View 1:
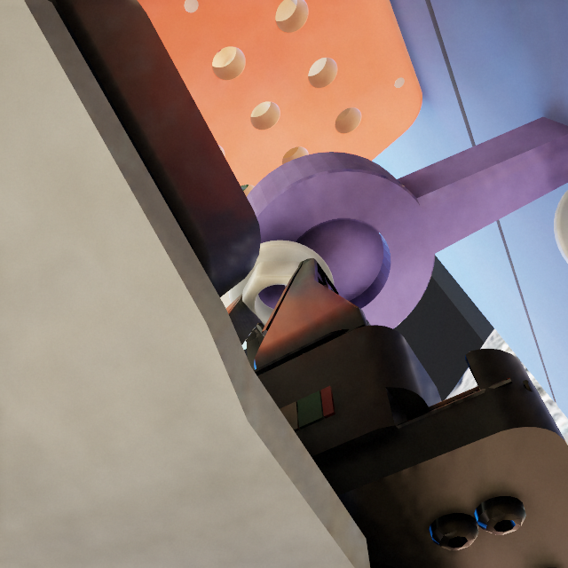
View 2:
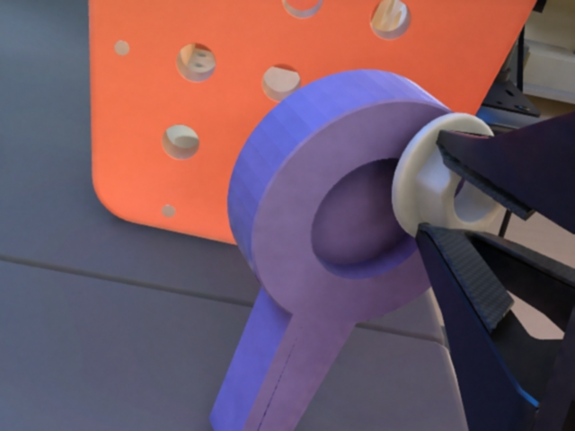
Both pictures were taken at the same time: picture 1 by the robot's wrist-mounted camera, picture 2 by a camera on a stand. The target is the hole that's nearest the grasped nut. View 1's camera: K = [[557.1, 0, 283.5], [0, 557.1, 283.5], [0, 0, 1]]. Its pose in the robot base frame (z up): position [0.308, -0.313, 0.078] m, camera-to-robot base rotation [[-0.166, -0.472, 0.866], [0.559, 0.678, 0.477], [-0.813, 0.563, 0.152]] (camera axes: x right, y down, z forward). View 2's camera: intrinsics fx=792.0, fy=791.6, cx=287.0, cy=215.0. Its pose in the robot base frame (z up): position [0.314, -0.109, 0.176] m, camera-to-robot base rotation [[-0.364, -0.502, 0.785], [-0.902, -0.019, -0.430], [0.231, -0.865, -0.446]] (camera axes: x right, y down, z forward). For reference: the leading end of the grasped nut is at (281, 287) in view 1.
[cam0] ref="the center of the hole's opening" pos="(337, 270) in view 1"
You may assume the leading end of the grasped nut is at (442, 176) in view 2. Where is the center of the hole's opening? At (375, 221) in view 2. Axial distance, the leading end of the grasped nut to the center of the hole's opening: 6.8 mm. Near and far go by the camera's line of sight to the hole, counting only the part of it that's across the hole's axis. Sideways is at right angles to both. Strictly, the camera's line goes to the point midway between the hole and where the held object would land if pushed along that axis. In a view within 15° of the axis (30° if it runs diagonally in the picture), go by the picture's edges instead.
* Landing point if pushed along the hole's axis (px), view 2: (428, 164)
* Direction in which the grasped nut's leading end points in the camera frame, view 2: [-0.52, -0.35, 0.78]
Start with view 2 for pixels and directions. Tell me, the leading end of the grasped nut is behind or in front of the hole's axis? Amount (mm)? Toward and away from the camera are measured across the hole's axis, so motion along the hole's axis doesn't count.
In front, 1 mm
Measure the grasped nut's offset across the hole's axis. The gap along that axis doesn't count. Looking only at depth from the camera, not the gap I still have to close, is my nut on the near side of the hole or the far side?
It's on the near side.
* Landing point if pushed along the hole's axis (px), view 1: (278, 277)
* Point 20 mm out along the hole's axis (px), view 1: (354, 300)
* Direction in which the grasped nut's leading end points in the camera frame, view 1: [0.05, -0.45, 0.89]
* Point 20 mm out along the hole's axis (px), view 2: (413, 263)
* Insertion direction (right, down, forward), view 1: [-0.17, -0.47, 0.87]
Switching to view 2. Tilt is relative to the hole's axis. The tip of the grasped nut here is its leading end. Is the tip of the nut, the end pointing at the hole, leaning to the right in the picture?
No
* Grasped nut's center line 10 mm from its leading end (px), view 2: (470, 189)
